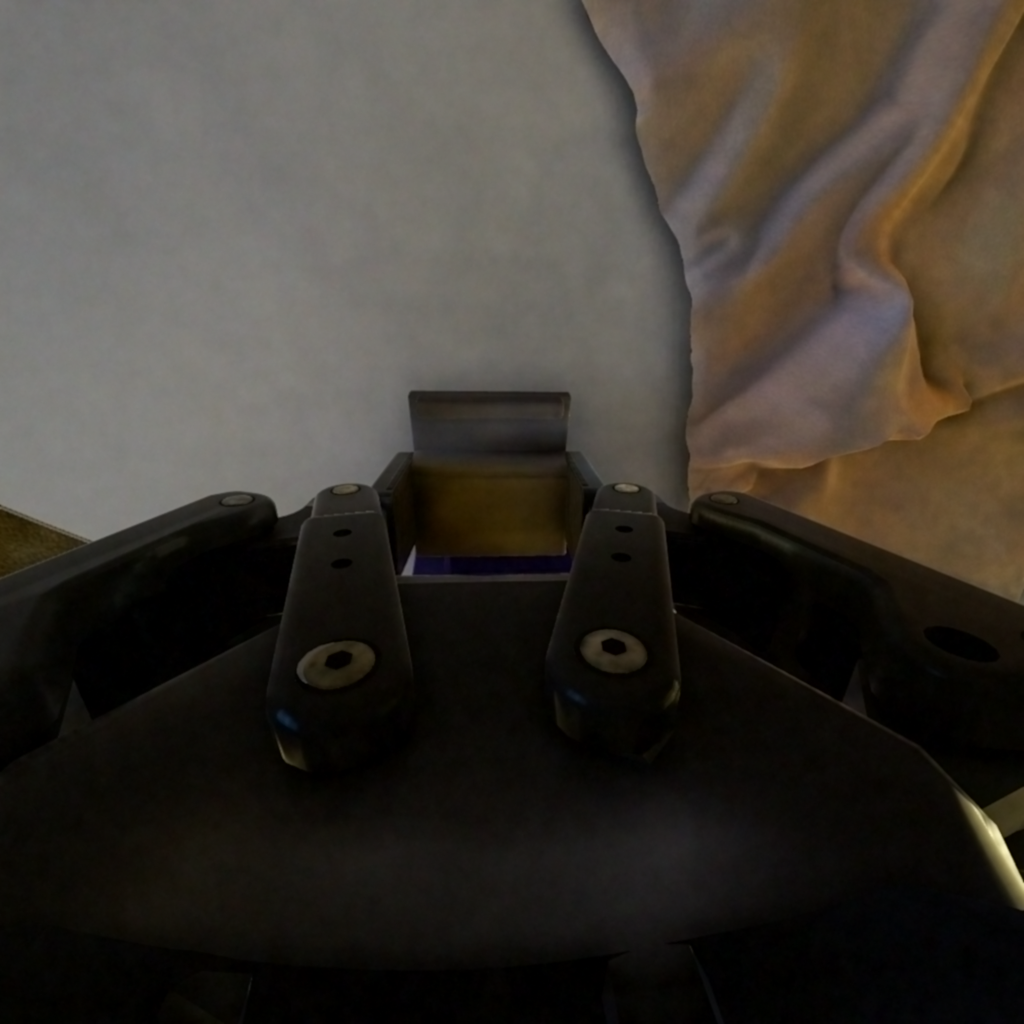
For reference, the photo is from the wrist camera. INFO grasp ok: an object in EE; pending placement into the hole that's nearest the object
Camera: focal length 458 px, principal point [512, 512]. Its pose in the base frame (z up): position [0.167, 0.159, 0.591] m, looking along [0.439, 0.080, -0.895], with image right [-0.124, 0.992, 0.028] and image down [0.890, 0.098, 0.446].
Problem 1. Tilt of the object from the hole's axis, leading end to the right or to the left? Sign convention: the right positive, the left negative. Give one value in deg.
-1
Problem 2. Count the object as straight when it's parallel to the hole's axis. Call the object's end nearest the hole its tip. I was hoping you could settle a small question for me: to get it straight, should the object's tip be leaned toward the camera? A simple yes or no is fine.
No
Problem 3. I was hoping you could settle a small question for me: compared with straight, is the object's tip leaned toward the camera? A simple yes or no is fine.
Yes
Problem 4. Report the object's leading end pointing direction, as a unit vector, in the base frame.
[0.98, 0.10, -0.16]
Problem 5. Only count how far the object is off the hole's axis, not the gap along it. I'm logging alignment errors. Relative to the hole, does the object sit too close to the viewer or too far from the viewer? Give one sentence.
It sits too close to the viewer.
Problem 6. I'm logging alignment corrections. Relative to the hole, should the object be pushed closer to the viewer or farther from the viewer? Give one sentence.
It should be pushed farther from the viewer.
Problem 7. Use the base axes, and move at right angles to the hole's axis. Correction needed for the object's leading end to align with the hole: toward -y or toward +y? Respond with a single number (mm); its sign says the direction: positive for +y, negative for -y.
7.3
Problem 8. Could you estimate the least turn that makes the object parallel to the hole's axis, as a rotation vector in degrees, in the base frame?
[0, 5, 1]
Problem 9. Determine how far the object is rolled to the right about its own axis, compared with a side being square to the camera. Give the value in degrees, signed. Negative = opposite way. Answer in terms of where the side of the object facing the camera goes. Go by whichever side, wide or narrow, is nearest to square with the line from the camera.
1
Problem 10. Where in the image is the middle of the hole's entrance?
[514, 548]
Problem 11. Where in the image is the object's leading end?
[490, 536]
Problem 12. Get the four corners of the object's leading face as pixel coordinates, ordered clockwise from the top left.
[422, 518], [556, 517], [565, 557], [415, 559]
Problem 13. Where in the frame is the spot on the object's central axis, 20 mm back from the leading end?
[490, 480]
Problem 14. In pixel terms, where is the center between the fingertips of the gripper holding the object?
[490, 483]
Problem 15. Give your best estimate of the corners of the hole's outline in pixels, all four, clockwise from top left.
[446, 527], [577, 525], [588, 570], [442, 574]
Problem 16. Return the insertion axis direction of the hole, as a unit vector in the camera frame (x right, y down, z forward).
[-0.02, 0.76, 0.65]
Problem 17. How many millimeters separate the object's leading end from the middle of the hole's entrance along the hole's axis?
6.9 mm
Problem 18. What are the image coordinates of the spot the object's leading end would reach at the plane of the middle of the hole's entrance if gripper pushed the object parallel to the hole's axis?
[491, 552]
